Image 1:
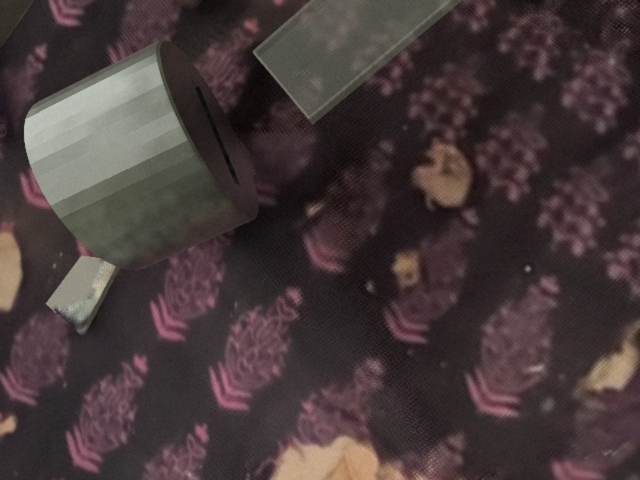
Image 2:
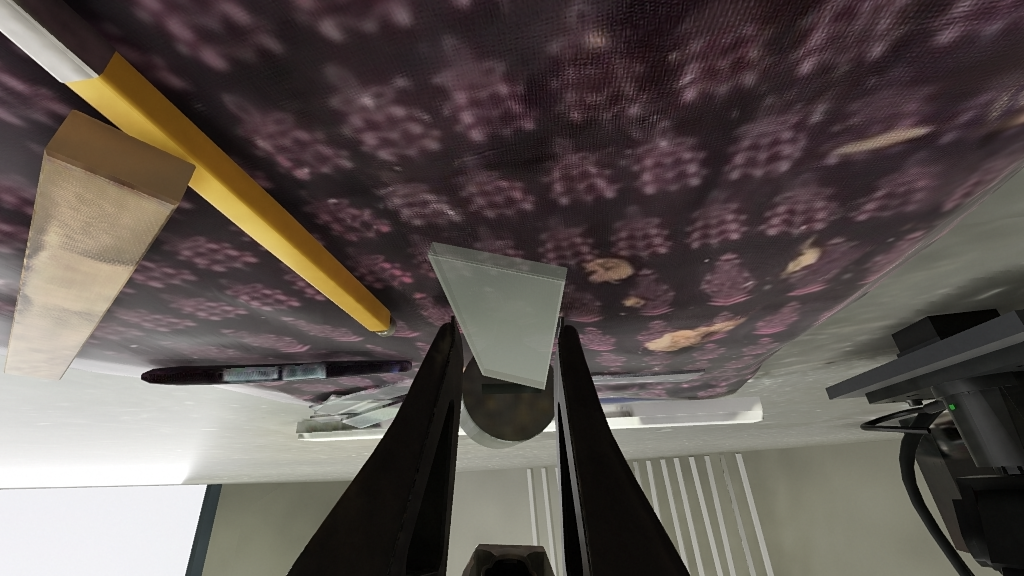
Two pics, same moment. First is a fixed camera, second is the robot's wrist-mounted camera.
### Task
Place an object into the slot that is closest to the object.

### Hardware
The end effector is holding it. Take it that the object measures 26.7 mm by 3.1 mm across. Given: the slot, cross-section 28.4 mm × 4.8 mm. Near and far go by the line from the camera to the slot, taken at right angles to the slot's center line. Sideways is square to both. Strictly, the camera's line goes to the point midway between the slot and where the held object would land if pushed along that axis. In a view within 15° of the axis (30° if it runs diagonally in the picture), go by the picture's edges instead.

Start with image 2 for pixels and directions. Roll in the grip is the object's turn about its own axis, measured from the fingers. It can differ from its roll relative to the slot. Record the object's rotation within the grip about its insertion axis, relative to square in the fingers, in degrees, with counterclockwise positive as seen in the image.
-13°
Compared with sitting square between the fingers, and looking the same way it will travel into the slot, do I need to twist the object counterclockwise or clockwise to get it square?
counterclockwise
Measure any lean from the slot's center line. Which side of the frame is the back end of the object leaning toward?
Left
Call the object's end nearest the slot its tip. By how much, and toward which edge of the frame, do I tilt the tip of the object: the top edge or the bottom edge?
2° toward the bottom edge
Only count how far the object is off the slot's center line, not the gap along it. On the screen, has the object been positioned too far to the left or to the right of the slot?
It has been positioned too far to the left.
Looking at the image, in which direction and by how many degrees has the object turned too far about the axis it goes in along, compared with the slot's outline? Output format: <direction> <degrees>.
clockwise 17
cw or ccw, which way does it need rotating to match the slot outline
ccw
